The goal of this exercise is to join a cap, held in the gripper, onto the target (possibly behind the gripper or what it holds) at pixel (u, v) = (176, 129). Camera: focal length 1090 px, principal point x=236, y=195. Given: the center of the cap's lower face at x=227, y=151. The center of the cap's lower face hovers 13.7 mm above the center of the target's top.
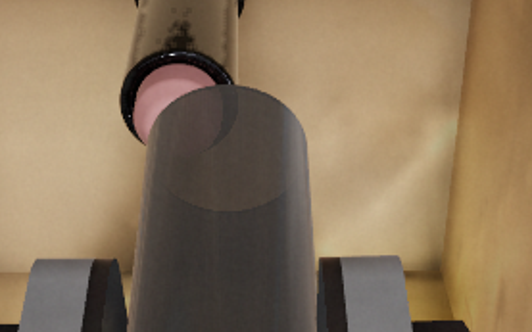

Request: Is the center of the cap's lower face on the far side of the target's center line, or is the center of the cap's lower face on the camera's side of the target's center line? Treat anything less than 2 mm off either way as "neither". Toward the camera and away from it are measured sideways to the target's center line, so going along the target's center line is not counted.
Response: camera's side

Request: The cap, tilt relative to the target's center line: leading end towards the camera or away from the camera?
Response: towards

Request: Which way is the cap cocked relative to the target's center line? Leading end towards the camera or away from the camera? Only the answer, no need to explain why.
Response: towards

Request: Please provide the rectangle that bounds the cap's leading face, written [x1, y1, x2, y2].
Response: [146, 84, 307, 212]

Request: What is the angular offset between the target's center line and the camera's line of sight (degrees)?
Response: 28.5°

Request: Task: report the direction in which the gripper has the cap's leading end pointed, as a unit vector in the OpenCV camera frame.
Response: [0.01, -0.63, 0.78]

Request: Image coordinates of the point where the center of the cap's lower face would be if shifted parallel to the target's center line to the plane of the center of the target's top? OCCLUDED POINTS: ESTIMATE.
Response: x=227, y=98

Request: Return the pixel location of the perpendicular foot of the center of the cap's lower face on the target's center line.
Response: x=172, y=184

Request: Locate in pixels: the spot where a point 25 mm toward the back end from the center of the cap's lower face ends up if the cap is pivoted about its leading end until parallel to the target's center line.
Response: x=227, y=279
